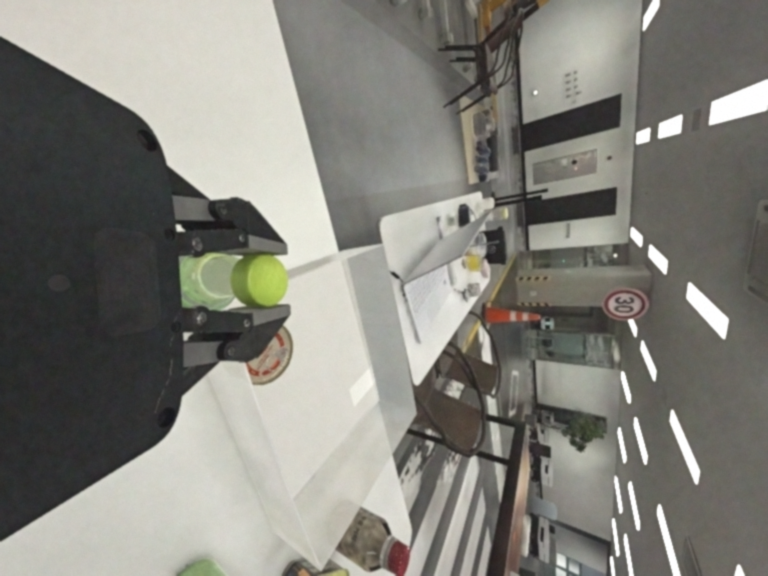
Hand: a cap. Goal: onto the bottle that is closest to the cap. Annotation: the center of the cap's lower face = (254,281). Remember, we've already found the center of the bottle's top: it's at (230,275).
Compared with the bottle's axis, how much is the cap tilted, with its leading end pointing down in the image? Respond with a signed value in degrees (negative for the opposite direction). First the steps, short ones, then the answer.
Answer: Leading end at (254,281)
10 mm back along its center line: (267,280)
If it were straight, that would be at (264,280)
The difference has a component of 0.2 px down in the image
At about 1.79 px/mm, that's 0.2 / 1.79 = 0.1 mm
Its rear end leans asin(0.1 / 10) = 1° that way, so its leading end points up in the image
Answer: -1
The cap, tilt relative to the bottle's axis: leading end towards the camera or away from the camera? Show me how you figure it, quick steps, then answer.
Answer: Leading end at (254,281)
10 mm back along its center line: (267,280)
If it were straight, that would be at (264,280)
The difference has a component of 2.7 px away from the camera
At about 1.64 px/mm, that's 2.7 / 1.64 = 1.6 mm
Its rear end leans asin(1.6 / 10) = 9° that way, so its leading end points towards the camera
Answer: Towards
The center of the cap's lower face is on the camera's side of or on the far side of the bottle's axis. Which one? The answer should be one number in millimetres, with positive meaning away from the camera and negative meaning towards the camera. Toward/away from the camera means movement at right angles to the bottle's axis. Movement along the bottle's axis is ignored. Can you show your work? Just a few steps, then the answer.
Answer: Leading end at (254,281), bottle at (230,275)
Gap along the axis ≈ 29.3 mm
Pushed straight on, it lands at (228,282)
Its miss has a component of 3.3 px towards the camera
Scale that way ≈ 1.61 px/mm
Offset = 3.3 / 1.61 = 2.0 mm
Answer: -2.0
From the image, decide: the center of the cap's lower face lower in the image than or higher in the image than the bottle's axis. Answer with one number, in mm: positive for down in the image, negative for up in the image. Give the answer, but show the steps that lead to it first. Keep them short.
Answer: Leading end at (254,281), bottle at (230,275)
Gap along the axis ≈ 29.3 mm
Pushed straight on, it lands at (228,282)
Its miss has a component of 6.7 px down in the image
Scale that way ≈ 1.57 px/mm
Offset = 6.7 / 1.57 = 4.3 mm
Answer: +4.3
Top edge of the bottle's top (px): (228,255)
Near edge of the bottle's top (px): (208,276)
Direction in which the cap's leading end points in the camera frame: [-0.91, 0.02, 0.40]
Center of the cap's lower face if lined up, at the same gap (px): (257,273)
